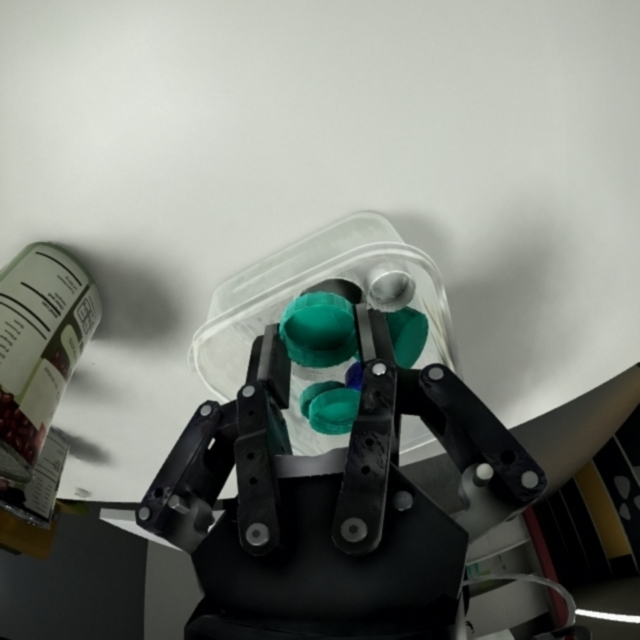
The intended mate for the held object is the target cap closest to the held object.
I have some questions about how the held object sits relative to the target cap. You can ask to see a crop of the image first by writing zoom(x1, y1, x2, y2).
zoom(230, 210, 410, 390)
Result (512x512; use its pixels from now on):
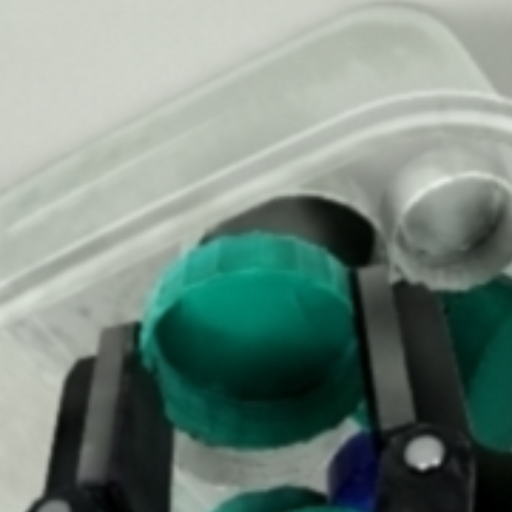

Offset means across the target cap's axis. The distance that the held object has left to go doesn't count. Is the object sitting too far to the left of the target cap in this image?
Yes

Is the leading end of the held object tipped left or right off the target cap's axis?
Right

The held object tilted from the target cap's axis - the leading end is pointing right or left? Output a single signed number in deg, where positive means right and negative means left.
6
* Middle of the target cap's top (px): (290, 282)
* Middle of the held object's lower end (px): (257, 322)
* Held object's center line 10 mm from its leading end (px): (257, 360)
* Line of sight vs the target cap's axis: 39°
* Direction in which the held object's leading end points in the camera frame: [-0.01, -0.63, 0.77]
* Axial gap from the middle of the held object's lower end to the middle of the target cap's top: 10.5 mm
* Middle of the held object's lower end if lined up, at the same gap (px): (298, 318)
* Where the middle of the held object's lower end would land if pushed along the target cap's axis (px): (250, 285)
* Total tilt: 6°
